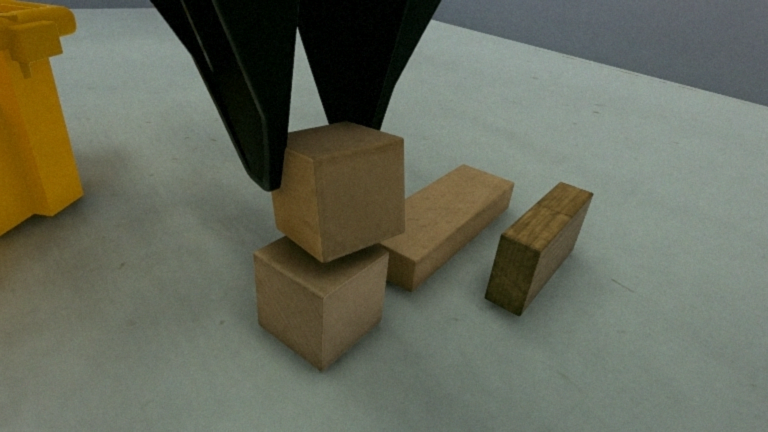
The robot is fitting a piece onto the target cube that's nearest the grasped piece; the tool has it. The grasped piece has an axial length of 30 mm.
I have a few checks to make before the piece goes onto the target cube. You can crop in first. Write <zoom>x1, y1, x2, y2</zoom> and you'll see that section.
<zoom>200, 70, 510, 380</zoom>
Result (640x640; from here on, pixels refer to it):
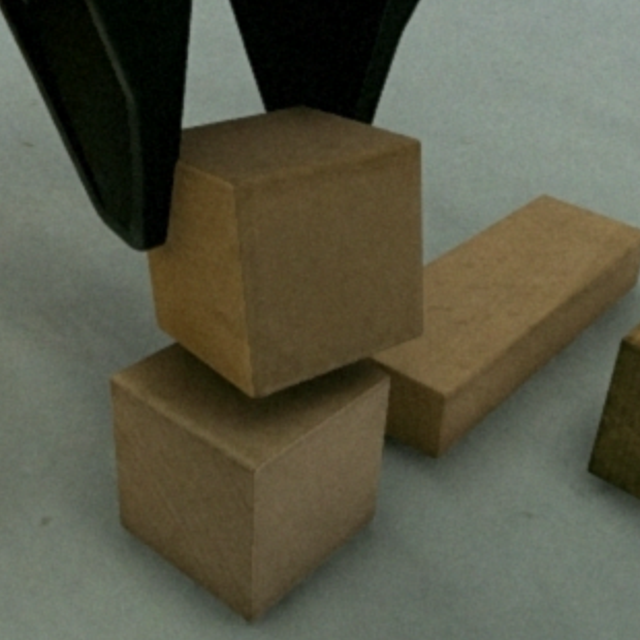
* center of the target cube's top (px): [253, 373]
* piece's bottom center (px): [288, 332]
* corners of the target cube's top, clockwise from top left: [104, 374], [252, 298], [394, 373], [254, 470]
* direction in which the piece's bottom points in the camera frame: [0.03, 0.91, 0.41]
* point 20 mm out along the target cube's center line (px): [256, 255]
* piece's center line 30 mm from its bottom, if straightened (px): [296, 147]
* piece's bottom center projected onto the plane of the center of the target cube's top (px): [287, 353]
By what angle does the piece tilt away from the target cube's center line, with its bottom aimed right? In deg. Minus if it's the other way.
6
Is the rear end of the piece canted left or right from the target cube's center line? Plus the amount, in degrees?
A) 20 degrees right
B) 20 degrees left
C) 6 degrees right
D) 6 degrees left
D
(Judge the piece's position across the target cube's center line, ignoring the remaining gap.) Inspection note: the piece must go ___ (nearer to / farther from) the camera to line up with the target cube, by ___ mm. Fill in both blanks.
Nearer to, 6 mm
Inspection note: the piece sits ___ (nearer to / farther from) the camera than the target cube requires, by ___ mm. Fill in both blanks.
Farther from, 6 mm
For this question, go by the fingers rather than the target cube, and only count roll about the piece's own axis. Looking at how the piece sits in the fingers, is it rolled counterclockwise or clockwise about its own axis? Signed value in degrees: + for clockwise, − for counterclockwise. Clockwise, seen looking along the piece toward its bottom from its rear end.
8
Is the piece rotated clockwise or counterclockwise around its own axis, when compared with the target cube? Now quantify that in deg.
clockwise, 15 degrees
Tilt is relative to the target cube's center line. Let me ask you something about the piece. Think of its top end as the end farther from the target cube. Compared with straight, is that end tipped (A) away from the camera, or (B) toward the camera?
A
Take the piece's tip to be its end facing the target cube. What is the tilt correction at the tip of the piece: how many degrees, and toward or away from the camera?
7° away from the camera
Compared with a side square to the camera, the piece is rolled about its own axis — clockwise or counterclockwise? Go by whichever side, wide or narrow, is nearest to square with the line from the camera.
counterclockwise
